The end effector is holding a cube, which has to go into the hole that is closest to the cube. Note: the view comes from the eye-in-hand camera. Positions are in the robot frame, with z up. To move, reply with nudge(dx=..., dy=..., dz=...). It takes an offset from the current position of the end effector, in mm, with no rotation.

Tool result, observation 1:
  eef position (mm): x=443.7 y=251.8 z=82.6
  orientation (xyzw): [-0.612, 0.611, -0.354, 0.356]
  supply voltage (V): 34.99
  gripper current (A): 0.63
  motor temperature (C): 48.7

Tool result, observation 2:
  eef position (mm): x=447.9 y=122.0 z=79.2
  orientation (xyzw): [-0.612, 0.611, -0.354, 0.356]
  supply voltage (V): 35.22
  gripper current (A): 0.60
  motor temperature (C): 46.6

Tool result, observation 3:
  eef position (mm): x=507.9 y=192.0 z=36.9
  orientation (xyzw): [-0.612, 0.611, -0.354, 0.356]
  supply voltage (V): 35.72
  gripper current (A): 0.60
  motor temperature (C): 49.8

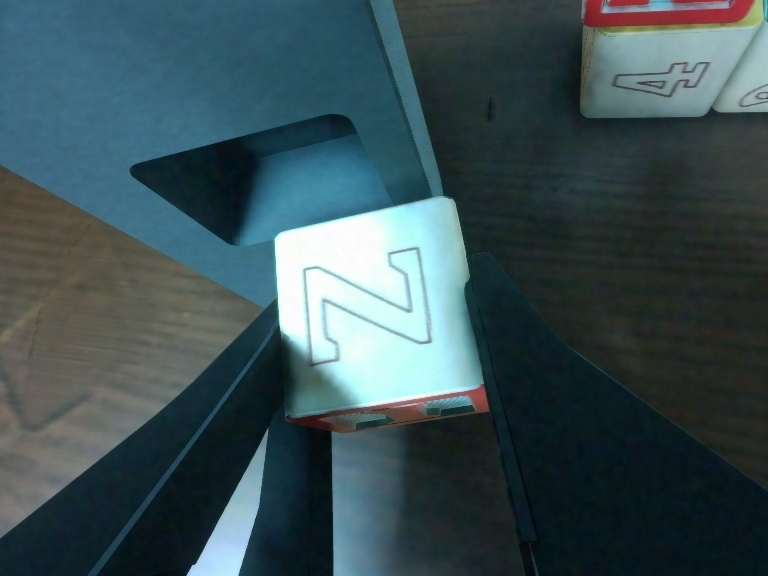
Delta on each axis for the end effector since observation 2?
x=60.0 y=70.0 z=-42.3
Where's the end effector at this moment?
x=507.9 y=192.0 z=36.9
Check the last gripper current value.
0.60 A
